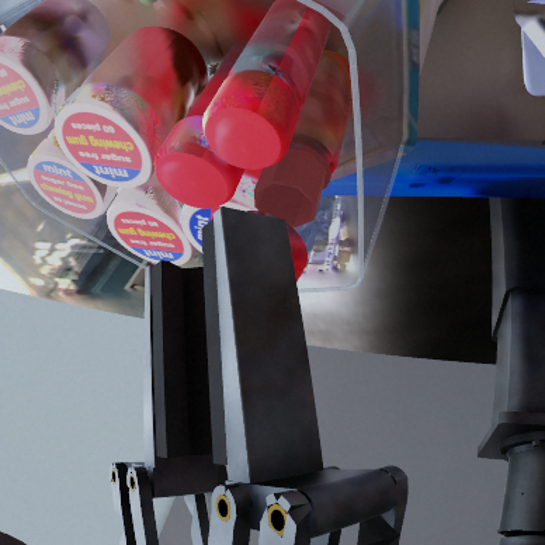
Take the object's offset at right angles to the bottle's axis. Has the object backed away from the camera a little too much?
Yes

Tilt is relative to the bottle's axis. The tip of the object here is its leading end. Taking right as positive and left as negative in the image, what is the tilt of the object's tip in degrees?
11°

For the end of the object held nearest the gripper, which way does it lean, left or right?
left

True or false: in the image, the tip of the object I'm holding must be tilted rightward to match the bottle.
False

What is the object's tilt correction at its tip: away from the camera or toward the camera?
The tip needs 7° toward the camera.

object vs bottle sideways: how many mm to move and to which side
0.9 mm, right
